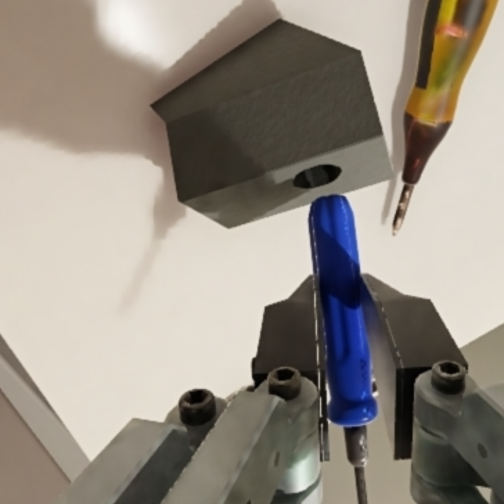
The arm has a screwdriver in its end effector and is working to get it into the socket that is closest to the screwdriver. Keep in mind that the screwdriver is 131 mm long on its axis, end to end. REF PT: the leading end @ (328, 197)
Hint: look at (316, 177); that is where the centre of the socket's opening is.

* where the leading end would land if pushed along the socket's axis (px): (322, 172)
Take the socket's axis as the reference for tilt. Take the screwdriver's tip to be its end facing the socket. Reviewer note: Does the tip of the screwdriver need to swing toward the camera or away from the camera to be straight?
The tip needs to swing 6° away from the camera.
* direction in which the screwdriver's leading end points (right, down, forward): [-0.11, -0.99, 0.10]
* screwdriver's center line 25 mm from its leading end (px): (337, 278)
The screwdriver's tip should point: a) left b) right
a
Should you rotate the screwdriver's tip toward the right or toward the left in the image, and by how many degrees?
Toward the left, 7°
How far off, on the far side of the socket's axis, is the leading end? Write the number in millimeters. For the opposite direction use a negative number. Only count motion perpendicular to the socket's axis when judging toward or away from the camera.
-2.3
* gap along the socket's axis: 8.5 mm
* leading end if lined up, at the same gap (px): (322, 201)
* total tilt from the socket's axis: 9°
